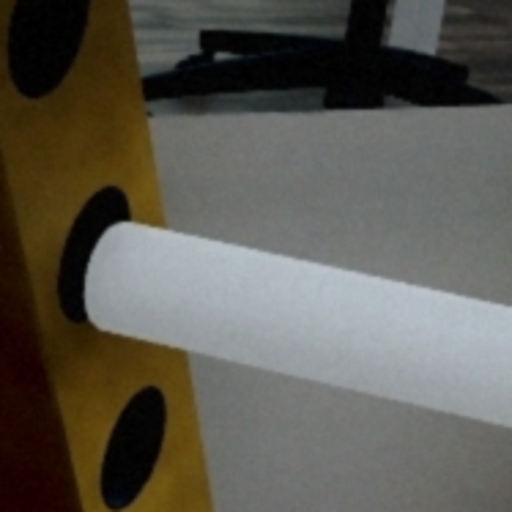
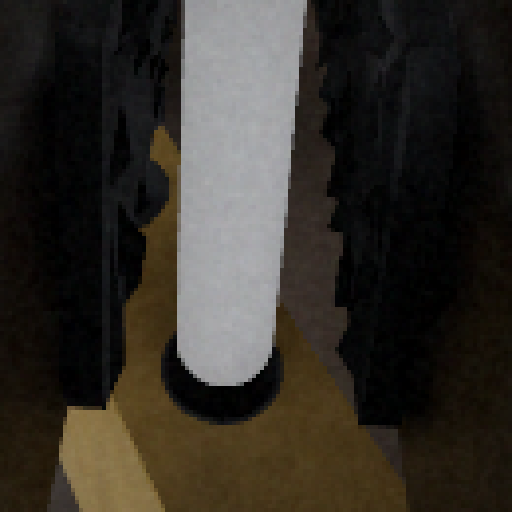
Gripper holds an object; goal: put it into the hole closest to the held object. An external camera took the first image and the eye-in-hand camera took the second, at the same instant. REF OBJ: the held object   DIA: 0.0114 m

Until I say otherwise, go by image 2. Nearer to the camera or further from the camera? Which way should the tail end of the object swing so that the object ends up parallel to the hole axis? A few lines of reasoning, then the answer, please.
If it were straight, the object would be seen about 37° from end-on
It's seen about 33° from end-on
Its tail end leans 37 - 33 = 4° nearer to the camera, so its leading end points further from the camera
Final answer: further
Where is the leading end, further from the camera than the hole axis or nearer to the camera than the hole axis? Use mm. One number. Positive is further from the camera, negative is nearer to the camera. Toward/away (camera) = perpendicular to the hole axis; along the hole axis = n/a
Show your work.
Image 2: leading end at (224,343), hole at (222,366)
Image 1: leading end at (108,274), hole at (95,254)
Let g be the gap along the axis, d the offset away from image 2's camera, and s the offset to the right in image 2
s ≈ 0.1 mm
In image 2 it looks 2.4 mm out along the axis: 0.58 g + 0.81 d = 2.4
In image 1 it looks 1.9 mm out along the axis: 0.9 g + 0.14 d - 0.41 s = 1.9
Solving: g = 1.9 mm, d = 1.6 mm
Final answer: 1.6
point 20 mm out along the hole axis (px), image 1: (268,306)
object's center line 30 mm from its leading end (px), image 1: (375,335)
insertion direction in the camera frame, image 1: [-0.91, -0.26, 0.32]
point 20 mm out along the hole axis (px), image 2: (229,247)
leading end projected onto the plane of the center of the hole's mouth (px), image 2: (223,354)
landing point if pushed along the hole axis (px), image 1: (92,269)
